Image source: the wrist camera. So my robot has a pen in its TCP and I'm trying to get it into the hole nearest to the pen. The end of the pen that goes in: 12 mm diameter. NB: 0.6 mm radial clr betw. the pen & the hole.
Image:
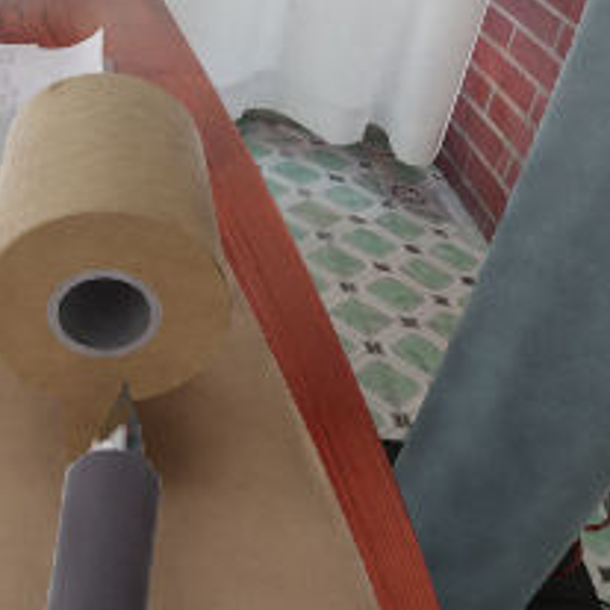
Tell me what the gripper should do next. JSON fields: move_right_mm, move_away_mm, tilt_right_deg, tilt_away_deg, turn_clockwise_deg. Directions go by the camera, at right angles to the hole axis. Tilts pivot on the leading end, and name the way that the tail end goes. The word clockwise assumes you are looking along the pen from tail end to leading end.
{"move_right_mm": -2.9, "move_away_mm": -1.9, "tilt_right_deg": 6, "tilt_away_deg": -6, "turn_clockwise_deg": 0}

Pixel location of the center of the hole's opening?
[104, 314]

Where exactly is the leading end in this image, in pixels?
[126, 384]

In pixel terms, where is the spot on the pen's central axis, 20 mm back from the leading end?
[111, 499]

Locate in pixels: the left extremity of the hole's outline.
[57, 315]

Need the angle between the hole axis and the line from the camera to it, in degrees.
36

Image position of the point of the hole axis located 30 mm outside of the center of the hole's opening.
[104, 456]

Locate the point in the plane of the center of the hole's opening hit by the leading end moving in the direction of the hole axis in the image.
[124, 324]
